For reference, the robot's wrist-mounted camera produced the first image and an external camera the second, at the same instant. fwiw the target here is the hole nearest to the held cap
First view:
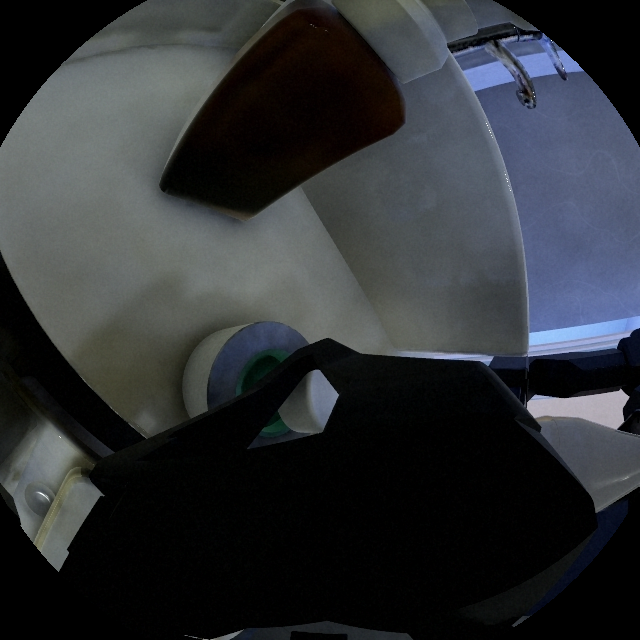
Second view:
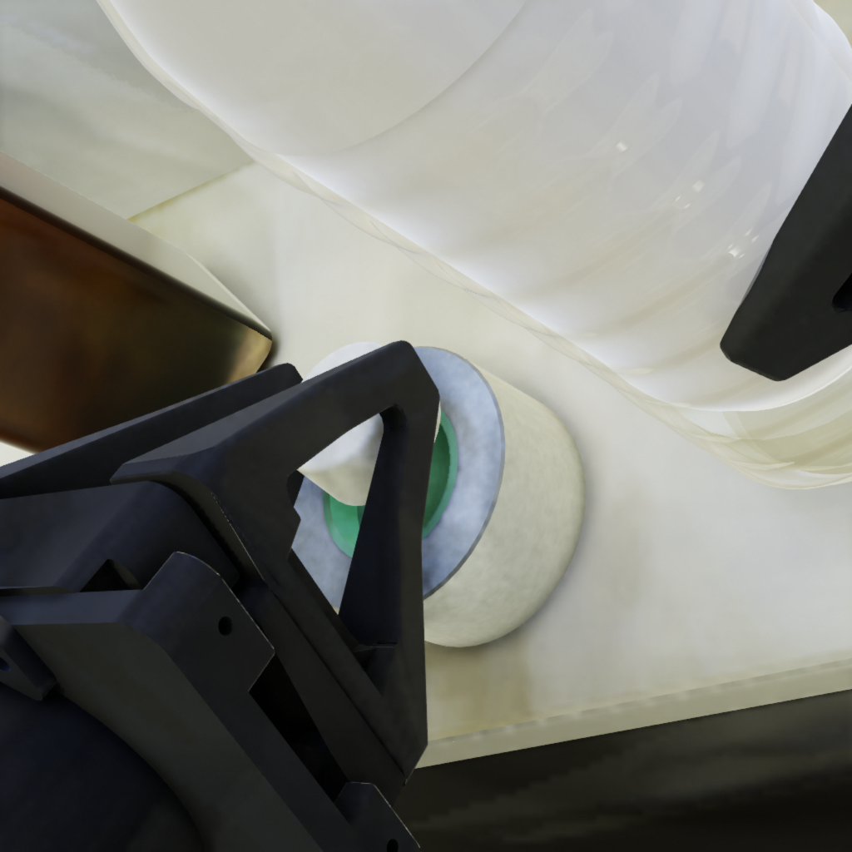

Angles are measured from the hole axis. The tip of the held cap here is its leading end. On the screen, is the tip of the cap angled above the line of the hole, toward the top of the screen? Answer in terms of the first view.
No
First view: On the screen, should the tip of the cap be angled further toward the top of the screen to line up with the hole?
Yes
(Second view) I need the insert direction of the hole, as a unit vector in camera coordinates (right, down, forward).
[0.62, 0.32, 0.72]
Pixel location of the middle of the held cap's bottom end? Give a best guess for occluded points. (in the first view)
x=301, y=394
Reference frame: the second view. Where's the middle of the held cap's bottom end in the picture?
x=381, y=439
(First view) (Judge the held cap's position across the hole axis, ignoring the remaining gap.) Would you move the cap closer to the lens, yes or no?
Yes
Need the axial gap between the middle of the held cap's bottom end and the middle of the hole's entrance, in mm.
8 mm
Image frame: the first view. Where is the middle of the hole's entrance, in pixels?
x=275, y=393
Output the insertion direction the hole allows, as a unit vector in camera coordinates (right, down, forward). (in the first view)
[-0.74, 0.12, 0.66]
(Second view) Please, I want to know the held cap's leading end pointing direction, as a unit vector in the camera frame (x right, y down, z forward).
[0.60, 0.49, 0.63]
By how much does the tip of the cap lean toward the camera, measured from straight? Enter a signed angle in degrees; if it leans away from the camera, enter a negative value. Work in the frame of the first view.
6°
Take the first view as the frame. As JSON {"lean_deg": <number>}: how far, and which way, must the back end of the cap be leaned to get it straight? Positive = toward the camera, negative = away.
{"lean_deg": 6}
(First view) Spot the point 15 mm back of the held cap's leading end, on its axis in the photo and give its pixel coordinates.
x=333, y=392
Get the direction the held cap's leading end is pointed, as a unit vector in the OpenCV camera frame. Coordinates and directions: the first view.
[-0.82, 0.23, 0.52]
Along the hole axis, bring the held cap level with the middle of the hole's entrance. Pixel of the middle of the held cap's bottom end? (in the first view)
x=287, y=393
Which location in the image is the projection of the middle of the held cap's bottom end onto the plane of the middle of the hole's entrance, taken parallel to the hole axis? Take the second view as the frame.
x=407, y=452
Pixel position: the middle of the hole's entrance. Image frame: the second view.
x=388, y=477
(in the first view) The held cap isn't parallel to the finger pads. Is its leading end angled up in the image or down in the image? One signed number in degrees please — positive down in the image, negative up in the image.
0
